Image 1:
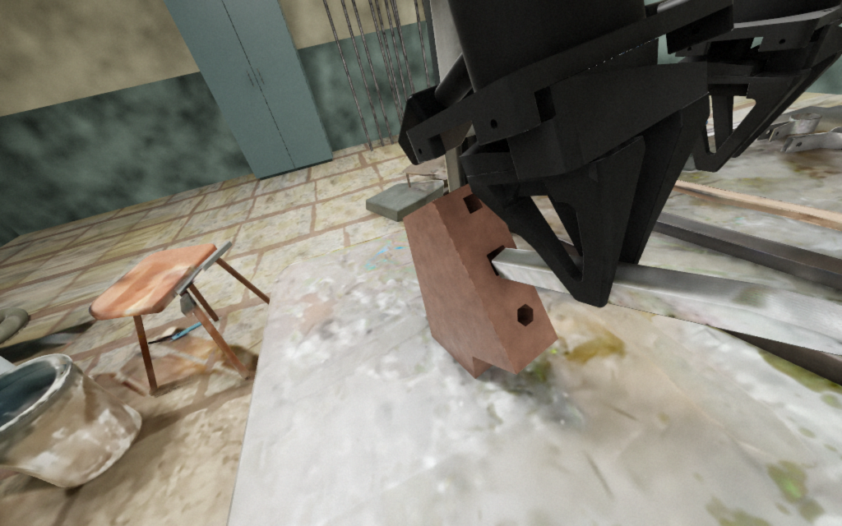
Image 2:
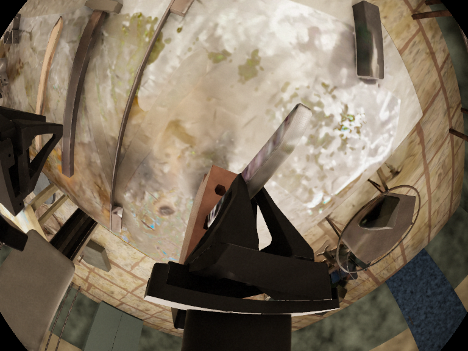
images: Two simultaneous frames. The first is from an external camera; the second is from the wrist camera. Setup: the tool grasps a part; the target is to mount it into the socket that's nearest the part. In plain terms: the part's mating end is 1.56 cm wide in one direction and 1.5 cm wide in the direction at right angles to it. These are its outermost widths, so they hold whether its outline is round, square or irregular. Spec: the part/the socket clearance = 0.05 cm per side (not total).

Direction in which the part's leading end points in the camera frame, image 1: [-0.42, -0.12, 0.90]

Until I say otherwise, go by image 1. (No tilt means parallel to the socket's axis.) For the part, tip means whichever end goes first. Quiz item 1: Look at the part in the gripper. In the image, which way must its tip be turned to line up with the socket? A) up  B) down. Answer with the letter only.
B
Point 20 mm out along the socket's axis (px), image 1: (519, 258)
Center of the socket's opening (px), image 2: (211, 223)
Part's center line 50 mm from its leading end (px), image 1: (565, 274)
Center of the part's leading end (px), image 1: (502, 262)
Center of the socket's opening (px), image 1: (499, 260)
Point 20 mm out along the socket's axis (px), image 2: (216, 219)
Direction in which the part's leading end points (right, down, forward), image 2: [-0.43, 0.59, 0.69]

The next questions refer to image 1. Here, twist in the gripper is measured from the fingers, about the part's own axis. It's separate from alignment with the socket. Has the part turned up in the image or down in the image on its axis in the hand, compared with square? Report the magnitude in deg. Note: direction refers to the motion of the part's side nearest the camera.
Down, 10°

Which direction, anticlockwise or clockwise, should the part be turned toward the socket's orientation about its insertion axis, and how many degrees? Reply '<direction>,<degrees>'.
clockwise,11

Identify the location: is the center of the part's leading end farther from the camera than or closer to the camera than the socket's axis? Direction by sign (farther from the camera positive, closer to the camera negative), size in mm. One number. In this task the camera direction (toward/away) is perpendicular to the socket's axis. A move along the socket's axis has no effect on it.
-1
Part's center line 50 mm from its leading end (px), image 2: (233, 199)
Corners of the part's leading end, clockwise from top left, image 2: (207, 215), (220, 217), (220, 229), (207, 227)

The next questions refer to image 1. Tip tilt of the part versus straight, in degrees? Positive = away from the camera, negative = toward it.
-2°
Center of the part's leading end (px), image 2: (213, 222)
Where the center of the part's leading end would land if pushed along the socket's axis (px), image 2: (212, 223)
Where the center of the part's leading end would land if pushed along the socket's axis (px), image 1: (499, 263)
